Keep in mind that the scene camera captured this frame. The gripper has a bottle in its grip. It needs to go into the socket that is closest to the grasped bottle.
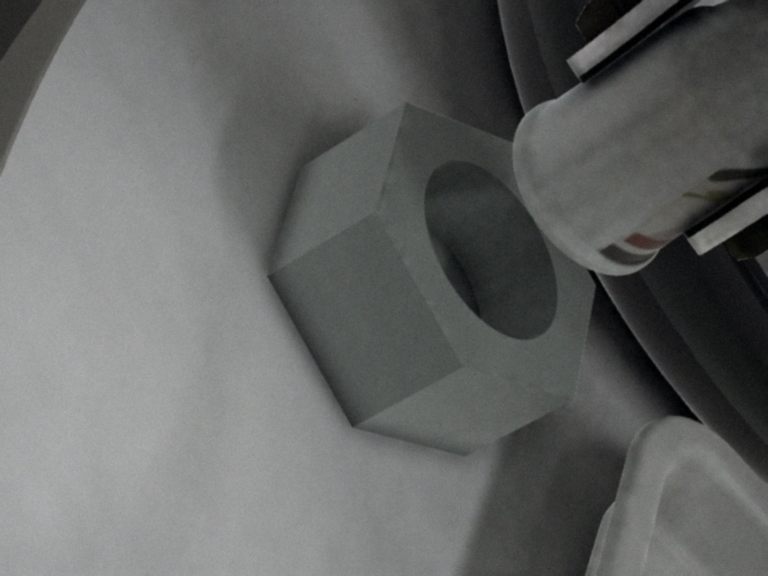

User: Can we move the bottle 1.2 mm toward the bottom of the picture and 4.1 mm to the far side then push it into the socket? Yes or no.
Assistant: No. That move goes the wrong way. Tilt the bottle's rear end 3.7 degrees toward the bottom of the picture and 8.1 degrees to the far side, pivoting on its leading end. Shift the bottle 1.2 mm toward the bottom of the picture and 4.1 mm to the near side. Then push it straight in.
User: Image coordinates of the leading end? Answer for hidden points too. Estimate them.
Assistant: (584, 190)
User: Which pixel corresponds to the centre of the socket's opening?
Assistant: (492, 249)
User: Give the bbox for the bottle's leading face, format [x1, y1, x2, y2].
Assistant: [510, 105, 655, 276]
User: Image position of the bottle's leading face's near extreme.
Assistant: (532, 221)
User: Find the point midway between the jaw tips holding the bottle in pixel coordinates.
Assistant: (648, 146)
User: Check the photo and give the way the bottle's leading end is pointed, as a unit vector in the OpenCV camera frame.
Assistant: [-0.61, 0.43, 0.67]
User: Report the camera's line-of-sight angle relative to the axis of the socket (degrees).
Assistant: 58.5 degrees
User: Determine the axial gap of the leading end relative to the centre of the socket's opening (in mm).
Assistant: 26.6 mm
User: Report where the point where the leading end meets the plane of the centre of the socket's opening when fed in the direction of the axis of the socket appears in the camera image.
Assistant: (497, 240)
